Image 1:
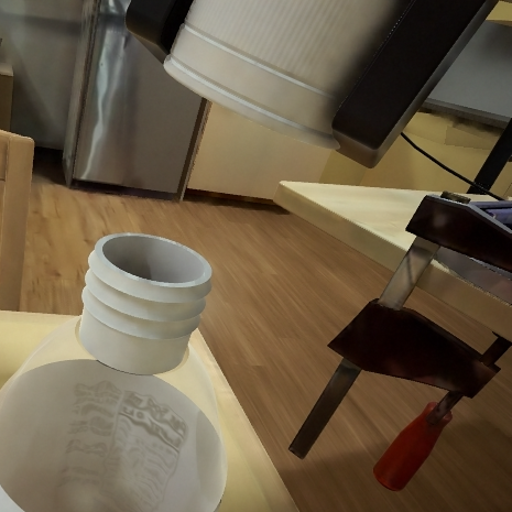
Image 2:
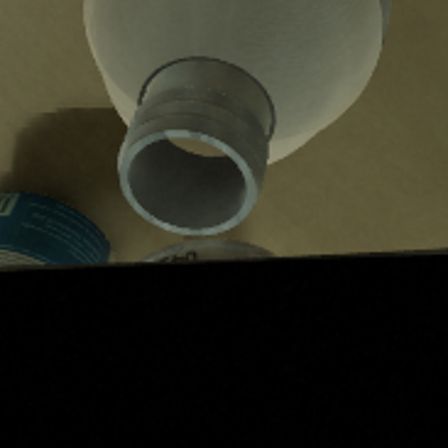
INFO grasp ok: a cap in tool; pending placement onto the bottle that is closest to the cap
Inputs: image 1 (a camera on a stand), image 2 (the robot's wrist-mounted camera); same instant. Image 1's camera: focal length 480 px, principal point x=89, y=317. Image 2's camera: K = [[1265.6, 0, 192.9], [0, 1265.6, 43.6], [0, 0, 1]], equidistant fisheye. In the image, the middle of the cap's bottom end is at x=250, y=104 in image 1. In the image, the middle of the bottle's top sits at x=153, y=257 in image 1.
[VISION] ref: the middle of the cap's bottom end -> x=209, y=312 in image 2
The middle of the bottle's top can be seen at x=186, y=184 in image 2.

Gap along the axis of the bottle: 32.1 mm
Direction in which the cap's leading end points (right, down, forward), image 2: [-0.02, -0.54, 0.84]
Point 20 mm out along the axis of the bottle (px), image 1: x=178, y=161
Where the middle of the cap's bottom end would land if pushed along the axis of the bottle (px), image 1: x=196, y=273
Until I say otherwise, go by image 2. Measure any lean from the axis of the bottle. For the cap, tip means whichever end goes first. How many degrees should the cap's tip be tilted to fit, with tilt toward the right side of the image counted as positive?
11°
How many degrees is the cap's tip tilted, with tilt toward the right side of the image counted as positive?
-11°
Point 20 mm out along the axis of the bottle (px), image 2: x=165, y=261
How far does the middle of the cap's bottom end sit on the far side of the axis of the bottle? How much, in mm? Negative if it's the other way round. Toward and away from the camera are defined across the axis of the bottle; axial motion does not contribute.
-3.5
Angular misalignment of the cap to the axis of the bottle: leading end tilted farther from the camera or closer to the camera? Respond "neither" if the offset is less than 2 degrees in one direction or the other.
Farther
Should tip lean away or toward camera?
toward
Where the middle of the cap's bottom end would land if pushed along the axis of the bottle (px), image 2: x=239, y=182
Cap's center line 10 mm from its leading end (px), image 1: x=284, y=41
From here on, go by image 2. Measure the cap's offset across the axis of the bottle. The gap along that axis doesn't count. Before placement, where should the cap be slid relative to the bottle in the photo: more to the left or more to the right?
It should be slid more to the left.
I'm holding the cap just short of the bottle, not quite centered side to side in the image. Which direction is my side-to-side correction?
Leftward.
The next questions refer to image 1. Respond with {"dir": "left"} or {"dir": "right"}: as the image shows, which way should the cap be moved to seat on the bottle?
{"dir": "left"}
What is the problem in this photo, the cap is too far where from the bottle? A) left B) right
B
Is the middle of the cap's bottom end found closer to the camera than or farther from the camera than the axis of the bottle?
Closer
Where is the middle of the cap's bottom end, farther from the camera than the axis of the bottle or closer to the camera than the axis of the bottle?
Closer
